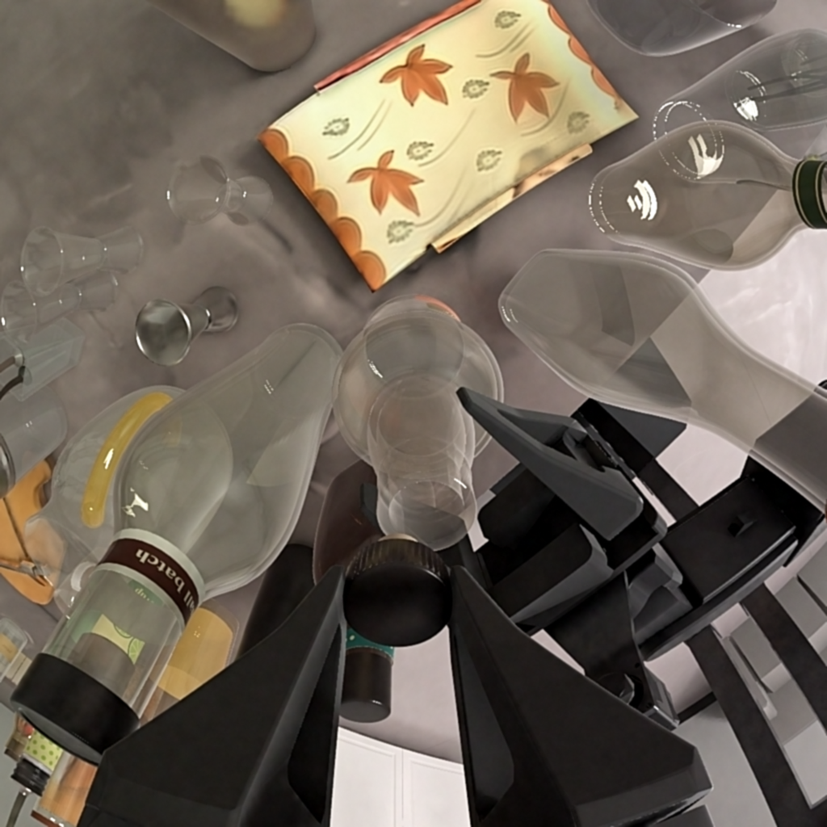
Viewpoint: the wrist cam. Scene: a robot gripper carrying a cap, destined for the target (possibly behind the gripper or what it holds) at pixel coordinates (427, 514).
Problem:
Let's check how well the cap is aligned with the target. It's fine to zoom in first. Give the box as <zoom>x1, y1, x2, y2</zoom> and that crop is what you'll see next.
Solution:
<zoom>280, 450, 510, 680</zoom>
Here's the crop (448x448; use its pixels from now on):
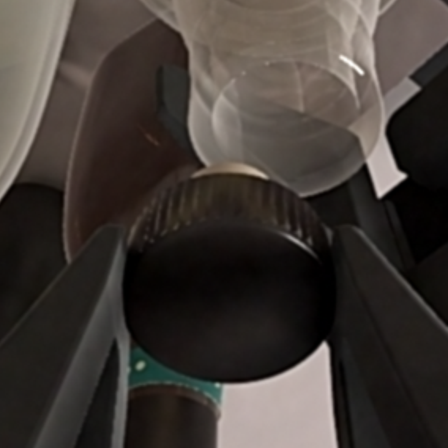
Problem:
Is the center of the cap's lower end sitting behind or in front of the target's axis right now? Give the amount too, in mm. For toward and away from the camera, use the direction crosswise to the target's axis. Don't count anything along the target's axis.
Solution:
11.1 mm behind
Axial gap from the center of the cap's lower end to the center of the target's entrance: 4.8 mm
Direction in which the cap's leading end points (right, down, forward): [-0.03, -0.20, 0.98]
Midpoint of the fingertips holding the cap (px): (228, 259)
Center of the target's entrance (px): (286, 126)
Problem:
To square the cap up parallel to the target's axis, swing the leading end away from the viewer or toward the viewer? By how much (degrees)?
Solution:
11° toward
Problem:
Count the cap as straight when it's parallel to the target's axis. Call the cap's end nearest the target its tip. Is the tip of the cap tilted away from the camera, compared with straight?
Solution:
Yes
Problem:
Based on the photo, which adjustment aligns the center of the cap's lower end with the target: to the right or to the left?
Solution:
Right
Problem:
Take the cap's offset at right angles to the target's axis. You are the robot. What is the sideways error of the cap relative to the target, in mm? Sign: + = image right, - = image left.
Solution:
-9.1 mm
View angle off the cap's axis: 31°
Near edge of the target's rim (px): (286, 62)
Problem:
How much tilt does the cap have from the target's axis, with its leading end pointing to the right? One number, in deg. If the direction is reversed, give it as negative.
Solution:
-1
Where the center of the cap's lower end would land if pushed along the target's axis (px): (229, 183)
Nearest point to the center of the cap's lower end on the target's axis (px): (288, 145)
